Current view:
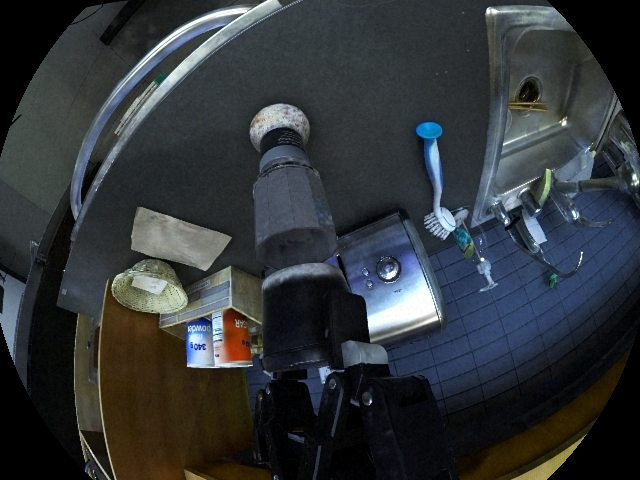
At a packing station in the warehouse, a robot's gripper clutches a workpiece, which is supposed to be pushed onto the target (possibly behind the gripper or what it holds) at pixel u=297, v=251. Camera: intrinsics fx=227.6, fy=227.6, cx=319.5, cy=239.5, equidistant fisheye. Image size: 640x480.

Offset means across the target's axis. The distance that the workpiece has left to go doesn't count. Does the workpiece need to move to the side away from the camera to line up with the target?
No

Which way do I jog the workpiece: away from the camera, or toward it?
toward

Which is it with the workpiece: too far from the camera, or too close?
Too far from the camera, 17 mm.
